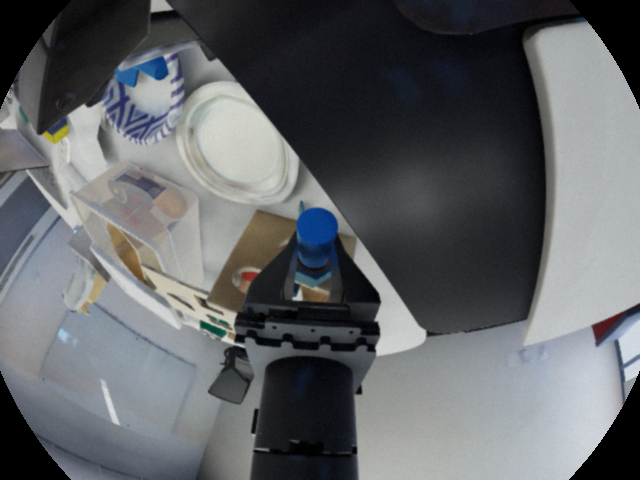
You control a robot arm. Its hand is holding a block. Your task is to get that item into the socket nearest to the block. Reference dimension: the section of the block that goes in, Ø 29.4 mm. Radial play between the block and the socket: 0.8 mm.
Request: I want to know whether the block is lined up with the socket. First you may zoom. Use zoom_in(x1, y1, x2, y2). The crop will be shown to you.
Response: zoom_in(270, 170, 380, 280)
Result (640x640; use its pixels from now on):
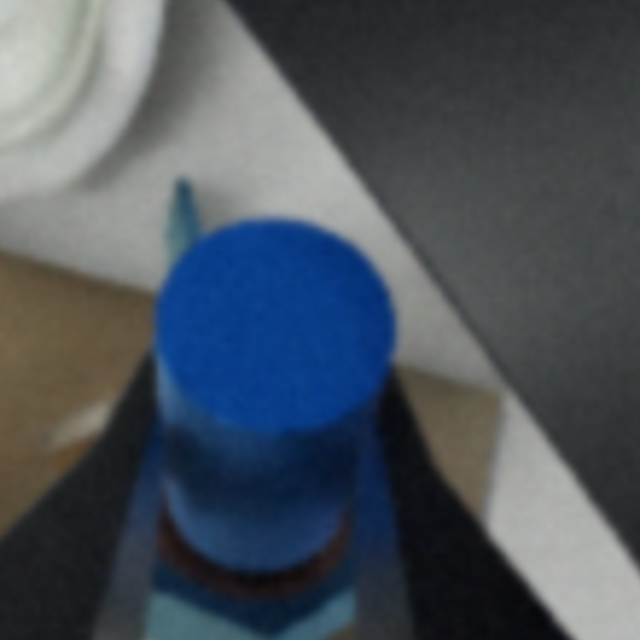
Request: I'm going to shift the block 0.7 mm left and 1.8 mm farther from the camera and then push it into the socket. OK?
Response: Not yet. Tilt the block's tail end 5 degrees right and 18 degrees farther from the camera, pivoting on its leading end. Then make that move, and push it straight in.
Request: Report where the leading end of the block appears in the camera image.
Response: (257, 484)
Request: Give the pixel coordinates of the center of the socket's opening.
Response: (245, 505)
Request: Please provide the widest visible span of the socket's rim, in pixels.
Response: 186 px
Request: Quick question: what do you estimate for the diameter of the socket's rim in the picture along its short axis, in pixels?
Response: 150 px
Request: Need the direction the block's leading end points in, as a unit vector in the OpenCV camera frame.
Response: [-0.06, 0.38, 0.92]
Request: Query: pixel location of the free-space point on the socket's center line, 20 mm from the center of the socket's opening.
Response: (271, 433)
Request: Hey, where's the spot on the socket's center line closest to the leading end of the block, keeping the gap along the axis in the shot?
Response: (256, 475)
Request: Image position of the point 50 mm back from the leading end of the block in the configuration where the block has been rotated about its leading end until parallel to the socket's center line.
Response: (336, 272)
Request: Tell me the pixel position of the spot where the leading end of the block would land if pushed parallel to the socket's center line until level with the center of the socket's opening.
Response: (246, 514)
